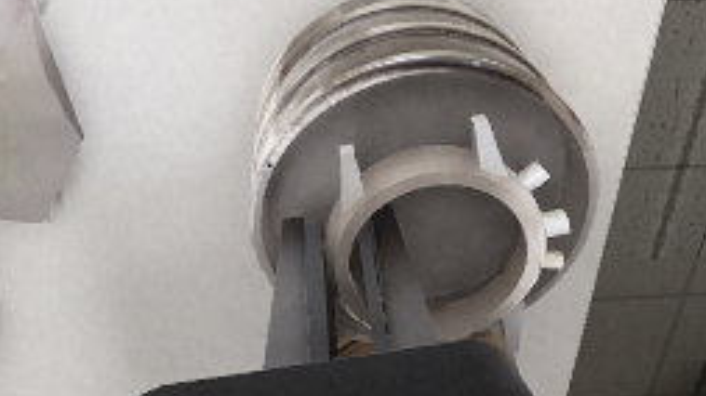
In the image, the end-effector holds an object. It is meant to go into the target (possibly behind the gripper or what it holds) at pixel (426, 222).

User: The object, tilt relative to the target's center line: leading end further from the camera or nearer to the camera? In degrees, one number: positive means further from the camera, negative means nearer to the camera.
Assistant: 3
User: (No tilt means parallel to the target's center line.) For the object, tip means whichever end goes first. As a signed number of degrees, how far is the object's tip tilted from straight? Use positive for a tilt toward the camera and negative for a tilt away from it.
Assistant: -3°
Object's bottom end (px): (429, 233)
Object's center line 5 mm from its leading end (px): (434, 249)
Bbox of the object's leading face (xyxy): [326, 141, 531, 314]
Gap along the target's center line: 2.9 mm
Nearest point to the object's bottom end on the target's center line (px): (429, 231)
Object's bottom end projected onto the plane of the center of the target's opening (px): (427, 224)
